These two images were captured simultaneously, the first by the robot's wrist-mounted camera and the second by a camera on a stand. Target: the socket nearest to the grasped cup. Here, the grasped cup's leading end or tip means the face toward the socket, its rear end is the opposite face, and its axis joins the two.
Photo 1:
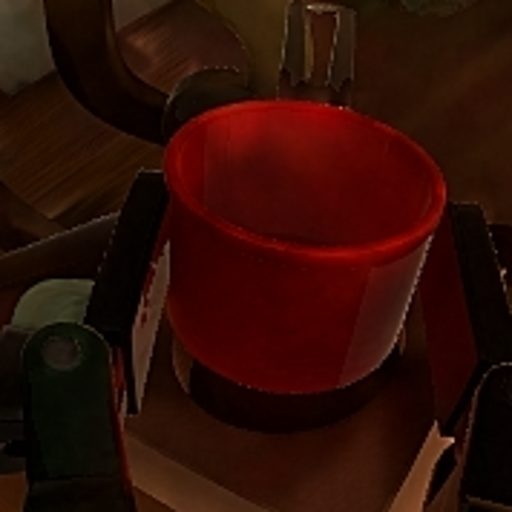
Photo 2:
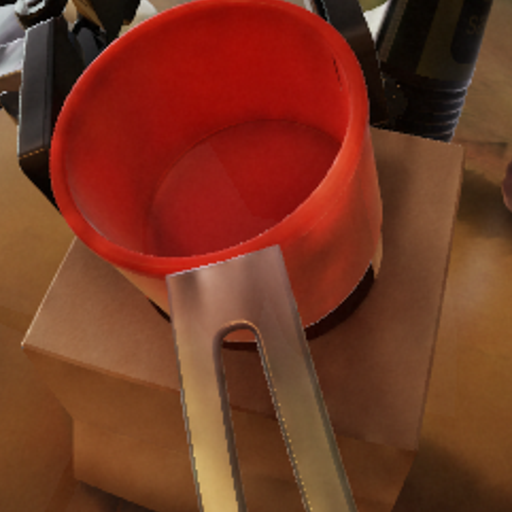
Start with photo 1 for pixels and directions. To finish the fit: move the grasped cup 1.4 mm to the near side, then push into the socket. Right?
Not yet. Swing the grasped cup's rear end 14 degrees left and 4 degrees to the near side, pivoting on its leading end. Then make that move, and slide it straight in.
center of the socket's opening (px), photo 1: [286, 333]
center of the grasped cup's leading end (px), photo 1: [283, 305]
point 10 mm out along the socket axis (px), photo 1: [281, 303]
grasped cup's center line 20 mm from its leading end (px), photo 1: [296, 231]
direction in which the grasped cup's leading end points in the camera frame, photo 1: [-0.12, 0.89, 0.43]
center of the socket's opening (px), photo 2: [257, 238]
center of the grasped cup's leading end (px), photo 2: [255, 221]
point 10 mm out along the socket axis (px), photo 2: [254, 208]
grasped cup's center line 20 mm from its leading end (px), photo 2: [226, 167]
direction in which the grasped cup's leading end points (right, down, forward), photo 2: [0.09, 0.50, 0.86]
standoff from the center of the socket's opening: 7.8 mm
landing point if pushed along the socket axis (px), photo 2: [257, 244]
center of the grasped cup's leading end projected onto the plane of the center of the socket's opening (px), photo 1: [288, 328]
